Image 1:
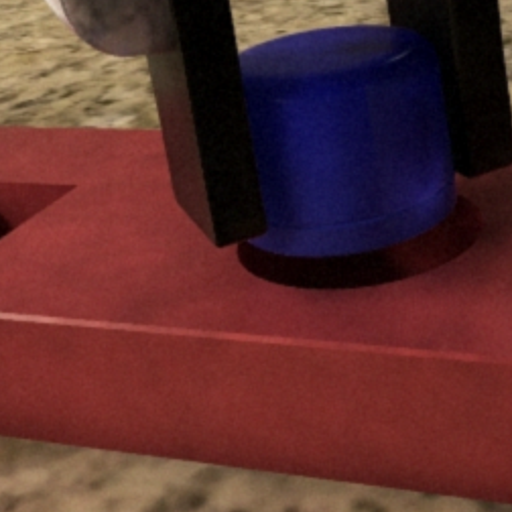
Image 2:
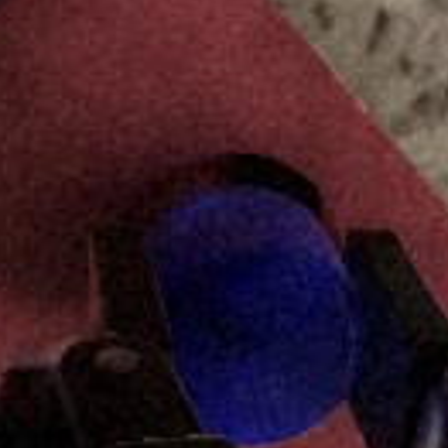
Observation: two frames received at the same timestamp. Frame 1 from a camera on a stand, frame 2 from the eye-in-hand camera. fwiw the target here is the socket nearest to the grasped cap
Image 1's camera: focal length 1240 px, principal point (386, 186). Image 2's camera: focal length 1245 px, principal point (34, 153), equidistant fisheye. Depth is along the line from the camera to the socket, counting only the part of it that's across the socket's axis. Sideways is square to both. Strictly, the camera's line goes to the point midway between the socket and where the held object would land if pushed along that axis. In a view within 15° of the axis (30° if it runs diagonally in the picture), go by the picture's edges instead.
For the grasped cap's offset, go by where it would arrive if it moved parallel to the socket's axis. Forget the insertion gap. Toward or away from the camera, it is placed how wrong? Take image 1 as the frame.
Too far away from the camera

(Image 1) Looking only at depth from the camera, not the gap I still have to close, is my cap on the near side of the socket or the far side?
It's on the far side.

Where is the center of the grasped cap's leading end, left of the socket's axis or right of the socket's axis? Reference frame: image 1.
Left

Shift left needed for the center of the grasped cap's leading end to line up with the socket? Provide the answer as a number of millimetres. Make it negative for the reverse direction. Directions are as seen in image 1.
-1.2

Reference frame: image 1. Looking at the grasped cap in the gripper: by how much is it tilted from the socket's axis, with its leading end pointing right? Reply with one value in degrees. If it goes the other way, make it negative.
+1
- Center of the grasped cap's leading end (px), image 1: (348, 209)
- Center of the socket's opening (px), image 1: (359, 232)
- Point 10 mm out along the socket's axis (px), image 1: (350, 165)
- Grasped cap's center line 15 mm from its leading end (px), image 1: (332, 108)
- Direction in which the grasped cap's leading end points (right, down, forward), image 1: [0.13, 0.92, 0.37]
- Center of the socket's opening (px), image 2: (227, 264)
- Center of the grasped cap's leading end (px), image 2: (233, 283)
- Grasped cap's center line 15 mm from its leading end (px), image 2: (250, 330)
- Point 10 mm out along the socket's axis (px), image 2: (236, 292)
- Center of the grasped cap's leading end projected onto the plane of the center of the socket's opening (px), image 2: (230, 274)
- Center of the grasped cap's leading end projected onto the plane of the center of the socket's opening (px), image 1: (351, 229)

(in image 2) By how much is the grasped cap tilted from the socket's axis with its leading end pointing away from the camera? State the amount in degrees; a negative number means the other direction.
-1

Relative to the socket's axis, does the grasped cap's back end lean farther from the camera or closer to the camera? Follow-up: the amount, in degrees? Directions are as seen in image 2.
1° farther
